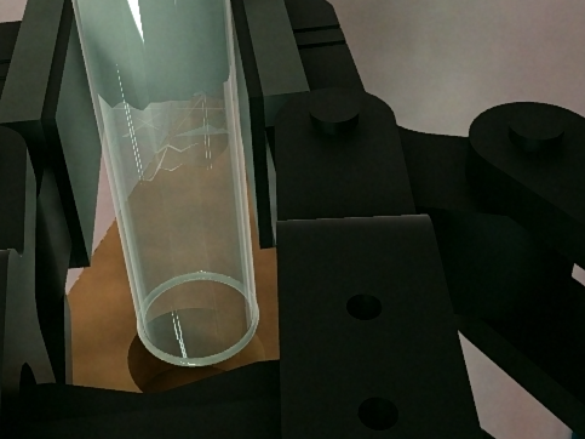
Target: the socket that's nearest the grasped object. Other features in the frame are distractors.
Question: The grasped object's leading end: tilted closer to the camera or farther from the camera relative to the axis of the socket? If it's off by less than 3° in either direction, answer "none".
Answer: none
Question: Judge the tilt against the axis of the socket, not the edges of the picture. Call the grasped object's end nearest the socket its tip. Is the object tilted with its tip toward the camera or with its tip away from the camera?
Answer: It's tilted 2° with its tip away from the camera.
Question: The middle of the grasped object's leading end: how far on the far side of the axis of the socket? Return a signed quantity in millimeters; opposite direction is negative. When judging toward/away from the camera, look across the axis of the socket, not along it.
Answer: 2
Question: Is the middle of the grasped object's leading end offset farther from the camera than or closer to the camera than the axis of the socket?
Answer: farther
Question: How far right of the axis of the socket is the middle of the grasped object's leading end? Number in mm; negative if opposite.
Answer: 0
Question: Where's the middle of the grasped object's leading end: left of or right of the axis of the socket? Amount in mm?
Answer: 0 mm
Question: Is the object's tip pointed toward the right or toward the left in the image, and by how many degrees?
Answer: Toward the right, 6°
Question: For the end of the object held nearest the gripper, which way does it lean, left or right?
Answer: left
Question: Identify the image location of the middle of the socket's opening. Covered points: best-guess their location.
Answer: (196, 356)
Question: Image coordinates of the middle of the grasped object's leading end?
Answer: (198, 320)
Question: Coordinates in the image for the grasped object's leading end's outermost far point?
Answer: (198, 277)
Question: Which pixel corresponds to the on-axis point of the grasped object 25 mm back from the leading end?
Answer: (182, 208)
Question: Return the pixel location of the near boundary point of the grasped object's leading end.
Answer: (197, 368)
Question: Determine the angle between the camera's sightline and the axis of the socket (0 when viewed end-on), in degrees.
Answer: 42
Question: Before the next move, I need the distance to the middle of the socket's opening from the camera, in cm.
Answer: 15.9 cm
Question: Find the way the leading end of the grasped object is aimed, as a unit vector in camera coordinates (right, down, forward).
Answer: [0.09, 0.79, 0.61]
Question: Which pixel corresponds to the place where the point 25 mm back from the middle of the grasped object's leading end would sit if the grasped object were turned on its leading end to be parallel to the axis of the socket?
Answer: (200, 204)
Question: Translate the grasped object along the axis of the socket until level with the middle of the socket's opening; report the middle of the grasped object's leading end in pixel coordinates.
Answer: (197, 348)
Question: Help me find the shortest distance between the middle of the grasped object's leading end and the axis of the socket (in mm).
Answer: 2
